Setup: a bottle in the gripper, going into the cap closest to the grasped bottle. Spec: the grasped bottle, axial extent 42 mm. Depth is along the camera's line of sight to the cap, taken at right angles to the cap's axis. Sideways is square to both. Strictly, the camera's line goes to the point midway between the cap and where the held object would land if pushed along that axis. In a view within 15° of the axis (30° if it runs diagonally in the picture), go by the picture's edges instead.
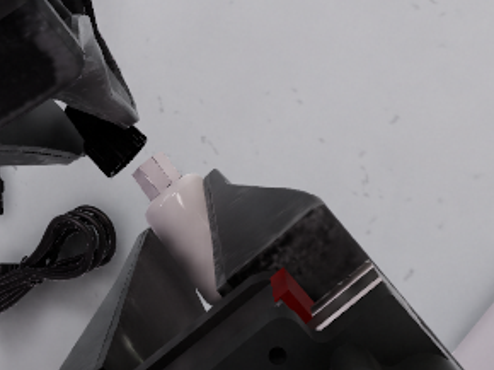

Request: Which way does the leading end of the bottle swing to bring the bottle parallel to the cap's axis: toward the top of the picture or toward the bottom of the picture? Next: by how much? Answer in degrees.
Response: 7.5° down
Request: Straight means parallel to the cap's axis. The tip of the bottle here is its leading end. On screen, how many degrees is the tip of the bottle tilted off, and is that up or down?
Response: 7.5°, up
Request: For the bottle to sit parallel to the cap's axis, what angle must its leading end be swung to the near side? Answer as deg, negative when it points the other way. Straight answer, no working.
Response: 5.2
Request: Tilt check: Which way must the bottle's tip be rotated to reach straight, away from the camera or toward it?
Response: The tip must be rotated 5.2° toward the camera.
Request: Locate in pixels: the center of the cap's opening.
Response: (129, 158)
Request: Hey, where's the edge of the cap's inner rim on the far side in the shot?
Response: (131, 160)
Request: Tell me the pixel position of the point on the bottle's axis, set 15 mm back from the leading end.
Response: (179, 205)
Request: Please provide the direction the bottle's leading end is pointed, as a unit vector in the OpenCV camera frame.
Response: [-0.62, -0.72, 0.30]
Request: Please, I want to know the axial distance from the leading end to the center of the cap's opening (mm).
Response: 5
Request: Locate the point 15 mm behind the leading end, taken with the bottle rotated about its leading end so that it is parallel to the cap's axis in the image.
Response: (184, 201)
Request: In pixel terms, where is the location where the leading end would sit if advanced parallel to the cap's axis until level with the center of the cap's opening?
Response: (135, 152)
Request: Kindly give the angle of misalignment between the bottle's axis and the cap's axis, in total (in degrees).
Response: 9.2
